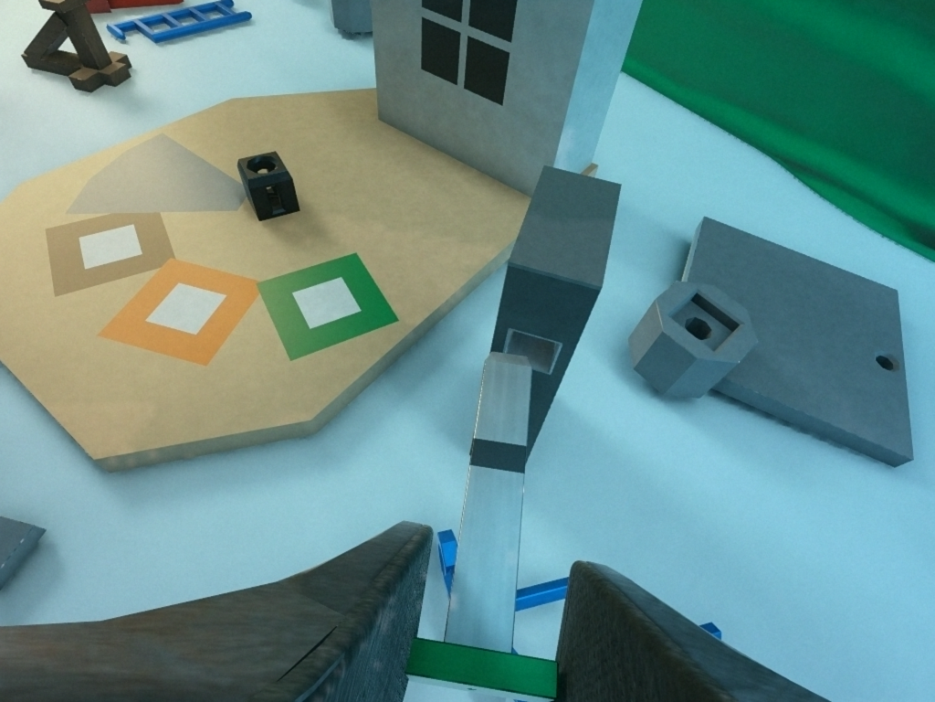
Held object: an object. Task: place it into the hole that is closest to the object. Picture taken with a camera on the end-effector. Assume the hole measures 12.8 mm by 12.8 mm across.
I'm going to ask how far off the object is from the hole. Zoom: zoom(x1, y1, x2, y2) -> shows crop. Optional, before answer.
zoom(380, 190, 730, 540)
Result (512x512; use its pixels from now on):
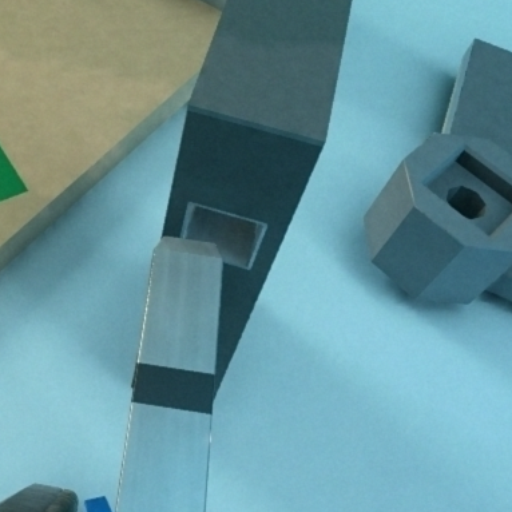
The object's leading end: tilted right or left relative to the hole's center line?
Left
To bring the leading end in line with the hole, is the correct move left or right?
Right
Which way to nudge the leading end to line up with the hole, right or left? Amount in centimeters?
0.48 cm right
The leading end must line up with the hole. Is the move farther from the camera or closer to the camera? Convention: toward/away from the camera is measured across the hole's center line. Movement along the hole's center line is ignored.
Farther
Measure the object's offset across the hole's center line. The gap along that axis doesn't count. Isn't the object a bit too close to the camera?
Yes
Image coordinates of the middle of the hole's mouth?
[220, 237]
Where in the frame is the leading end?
[186, 253]
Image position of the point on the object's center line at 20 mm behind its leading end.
[174, 361]
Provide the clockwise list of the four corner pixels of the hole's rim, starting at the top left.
[191, 204], [264, 225], [247, 267], [180, 247]
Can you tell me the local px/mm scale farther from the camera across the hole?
3.5
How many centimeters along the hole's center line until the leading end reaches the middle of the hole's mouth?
0.93 cm
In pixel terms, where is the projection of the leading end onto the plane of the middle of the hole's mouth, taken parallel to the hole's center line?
[199, 212]
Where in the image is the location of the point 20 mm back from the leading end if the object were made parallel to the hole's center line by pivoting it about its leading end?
[153, 357]
